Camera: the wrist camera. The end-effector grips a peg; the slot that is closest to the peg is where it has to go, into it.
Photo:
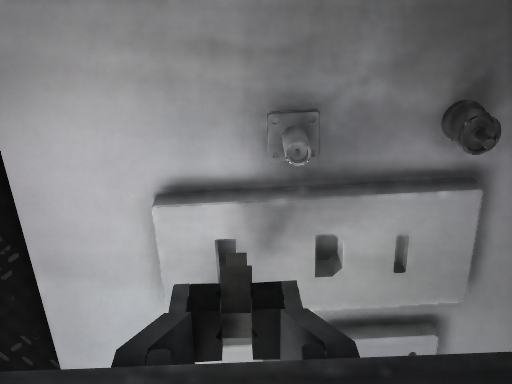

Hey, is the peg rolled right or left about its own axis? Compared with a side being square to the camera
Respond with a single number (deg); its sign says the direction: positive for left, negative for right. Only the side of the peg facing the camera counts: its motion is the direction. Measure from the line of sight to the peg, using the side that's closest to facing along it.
1

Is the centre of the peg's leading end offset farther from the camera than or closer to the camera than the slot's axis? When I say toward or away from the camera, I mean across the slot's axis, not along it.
Closer

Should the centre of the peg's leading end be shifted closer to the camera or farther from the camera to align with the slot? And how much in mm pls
Farther, 3.5 mm

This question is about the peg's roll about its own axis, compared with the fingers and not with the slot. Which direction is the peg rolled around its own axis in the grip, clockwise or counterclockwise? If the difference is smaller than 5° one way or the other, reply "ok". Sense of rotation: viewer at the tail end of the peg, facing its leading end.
ok

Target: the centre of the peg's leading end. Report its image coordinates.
[237, 274]

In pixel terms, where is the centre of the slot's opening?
[226, 261]

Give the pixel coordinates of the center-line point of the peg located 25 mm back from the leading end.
[236, 324]

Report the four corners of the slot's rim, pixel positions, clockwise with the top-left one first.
[214, 239], [235, 238], [238, 283], [218, 284]

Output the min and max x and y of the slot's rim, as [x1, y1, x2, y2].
[214, 238, 238, 284]

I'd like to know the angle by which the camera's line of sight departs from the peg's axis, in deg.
36°

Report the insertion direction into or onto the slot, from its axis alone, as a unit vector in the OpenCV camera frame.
[-0.03, -0.44, 0.90]

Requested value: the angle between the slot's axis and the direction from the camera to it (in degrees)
34°

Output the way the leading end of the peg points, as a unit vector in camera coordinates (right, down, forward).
[-0.03, -0.46, 0.89]

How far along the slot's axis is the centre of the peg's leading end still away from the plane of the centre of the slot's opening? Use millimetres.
13.0 mm

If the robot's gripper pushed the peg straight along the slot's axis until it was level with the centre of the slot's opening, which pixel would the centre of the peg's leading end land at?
[237, 254]

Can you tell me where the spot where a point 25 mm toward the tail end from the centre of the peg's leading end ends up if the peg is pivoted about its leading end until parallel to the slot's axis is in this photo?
[236, 323]
